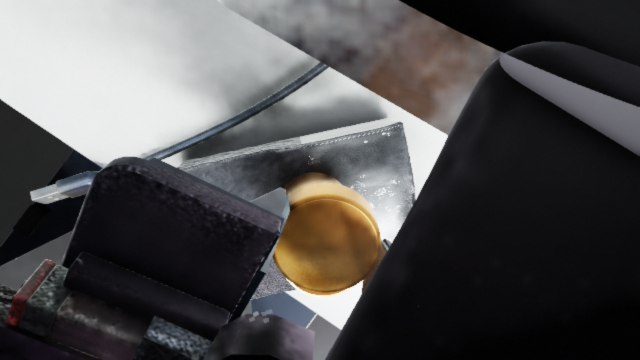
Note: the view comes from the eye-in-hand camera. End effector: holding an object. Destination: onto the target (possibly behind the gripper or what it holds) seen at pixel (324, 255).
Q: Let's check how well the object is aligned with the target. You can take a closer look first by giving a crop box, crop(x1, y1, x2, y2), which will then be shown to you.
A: crop(200, 70, 470, 340)
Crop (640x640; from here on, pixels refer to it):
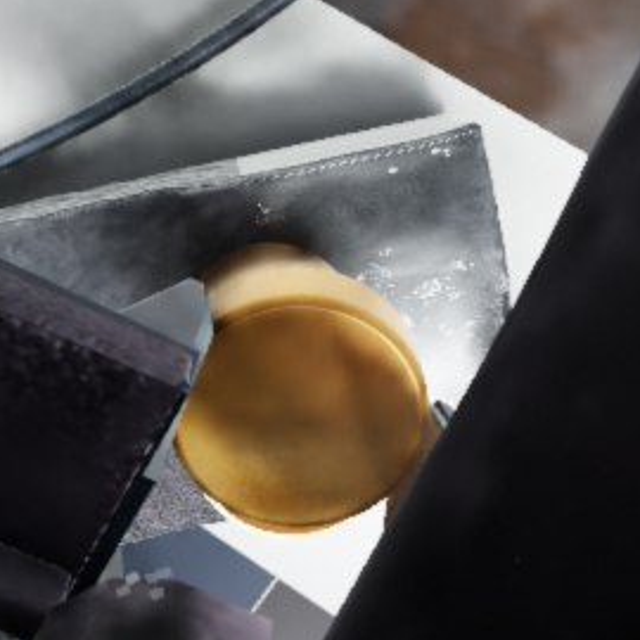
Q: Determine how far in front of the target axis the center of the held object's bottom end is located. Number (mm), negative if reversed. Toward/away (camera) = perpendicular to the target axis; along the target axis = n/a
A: 10
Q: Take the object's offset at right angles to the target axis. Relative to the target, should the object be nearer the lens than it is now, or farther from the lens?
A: Farther
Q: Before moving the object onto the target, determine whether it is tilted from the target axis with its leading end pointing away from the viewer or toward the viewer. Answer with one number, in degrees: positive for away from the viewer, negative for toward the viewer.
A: -8
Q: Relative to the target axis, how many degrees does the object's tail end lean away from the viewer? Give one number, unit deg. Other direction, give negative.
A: 8
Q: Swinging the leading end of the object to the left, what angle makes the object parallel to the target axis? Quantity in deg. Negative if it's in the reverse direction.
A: 6
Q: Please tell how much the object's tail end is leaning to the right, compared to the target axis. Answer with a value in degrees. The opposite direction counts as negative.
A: -6
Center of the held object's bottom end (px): [297, 382]
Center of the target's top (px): [295, 438]
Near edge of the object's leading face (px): [266, 269]
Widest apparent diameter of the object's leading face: 249 px
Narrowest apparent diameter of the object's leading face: 221 px
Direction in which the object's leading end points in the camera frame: [0.00, -0.36, 0.93]
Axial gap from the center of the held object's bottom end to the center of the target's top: 6 mm
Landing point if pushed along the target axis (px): [293, 370]
